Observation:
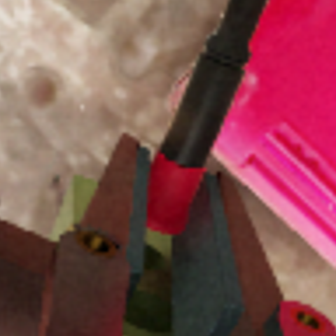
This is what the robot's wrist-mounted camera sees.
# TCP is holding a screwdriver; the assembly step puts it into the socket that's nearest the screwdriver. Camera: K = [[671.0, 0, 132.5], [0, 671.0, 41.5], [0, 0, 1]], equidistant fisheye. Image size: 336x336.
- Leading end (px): x=155, y=219
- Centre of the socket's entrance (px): x=134, y=251
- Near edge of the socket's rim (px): x=128, y=264
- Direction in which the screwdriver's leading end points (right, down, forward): [-0.37, 0.92, 0.12]
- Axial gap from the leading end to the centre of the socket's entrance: 10.8 mm
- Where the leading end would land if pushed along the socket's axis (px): x=138, y=259
